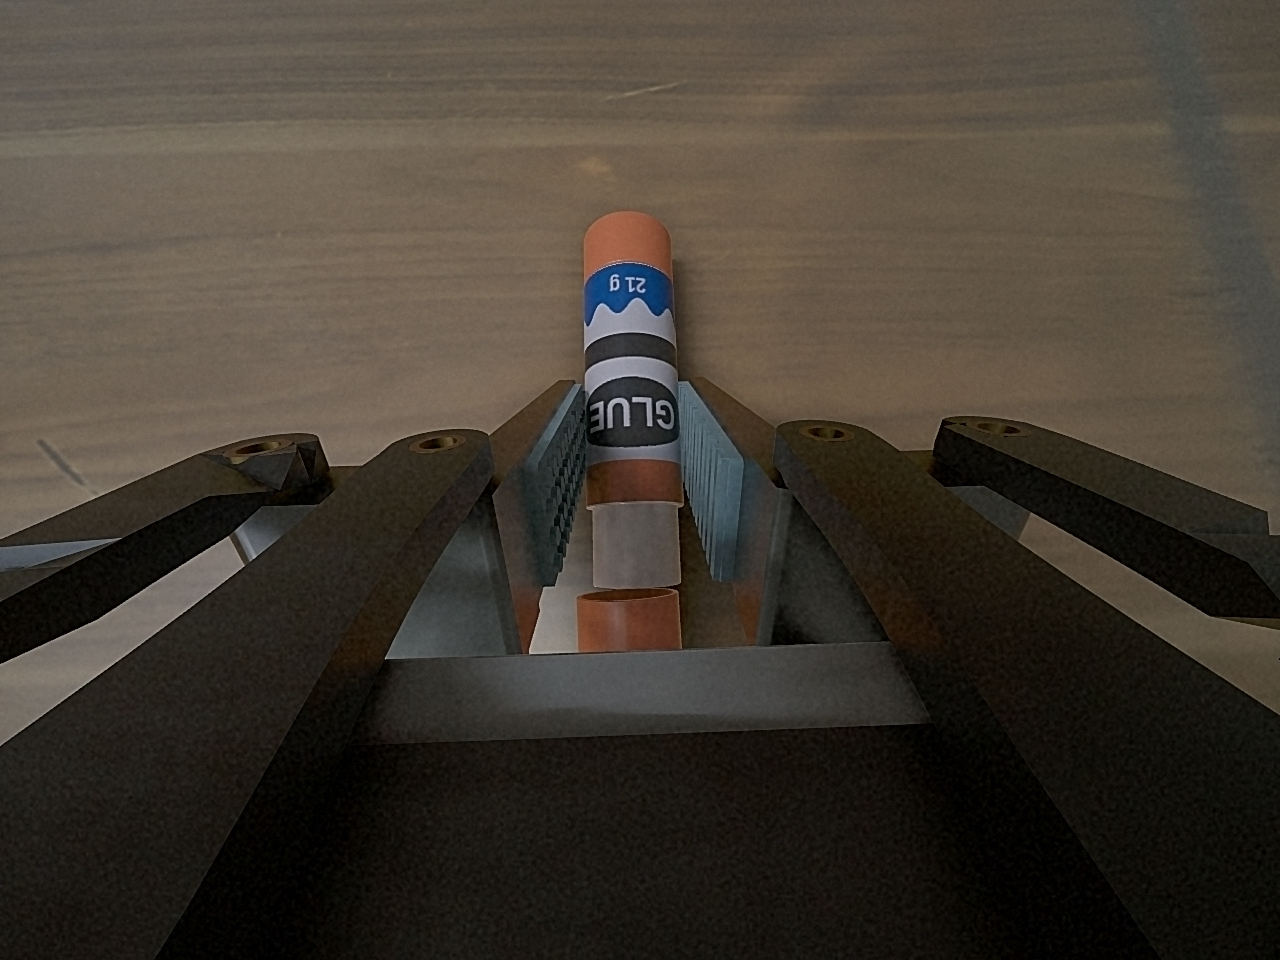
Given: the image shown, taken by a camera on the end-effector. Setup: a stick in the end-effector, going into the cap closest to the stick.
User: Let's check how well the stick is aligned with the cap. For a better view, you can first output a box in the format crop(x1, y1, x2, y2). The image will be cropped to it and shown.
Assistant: crop(440, 260, 840, 660)
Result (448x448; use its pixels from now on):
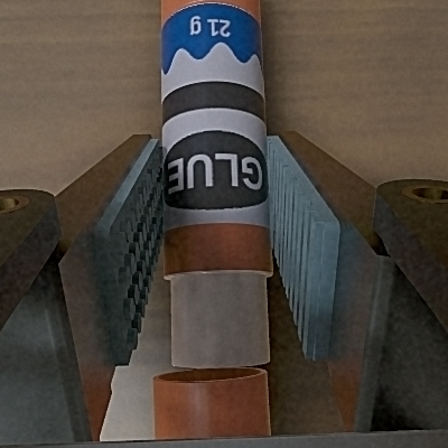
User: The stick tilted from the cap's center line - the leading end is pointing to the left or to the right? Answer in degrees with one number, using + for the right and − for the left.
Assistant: -1
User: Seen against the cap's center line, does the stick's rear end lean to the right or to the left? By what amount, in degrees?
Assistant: 1 degree right
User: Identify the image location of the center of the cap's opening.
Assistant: (210, 373)
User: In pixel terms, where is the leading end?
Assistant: (220, 362)
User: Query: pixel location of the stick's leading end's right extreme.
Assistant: (269, 360)
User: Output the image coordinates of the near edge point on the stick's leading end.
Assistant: (221, 368)
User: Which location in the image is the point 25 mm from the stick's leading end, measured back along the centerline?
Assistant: (217, 256)
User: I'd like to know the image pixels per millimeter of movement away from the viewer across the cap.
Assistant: 0.5
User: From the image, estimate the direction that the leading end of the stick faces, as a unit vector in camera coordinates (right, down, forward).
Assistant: [0.03, 0.99, -0.15]
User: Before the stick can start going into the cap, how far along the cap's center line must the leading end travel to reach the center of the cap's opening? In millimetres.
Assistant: 2.3 mm
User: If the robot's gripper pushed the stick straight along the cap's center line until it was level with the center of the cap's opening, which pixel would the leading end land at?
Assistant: (221, 372)
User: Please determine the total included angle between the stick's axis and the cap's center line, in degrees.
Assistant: 2
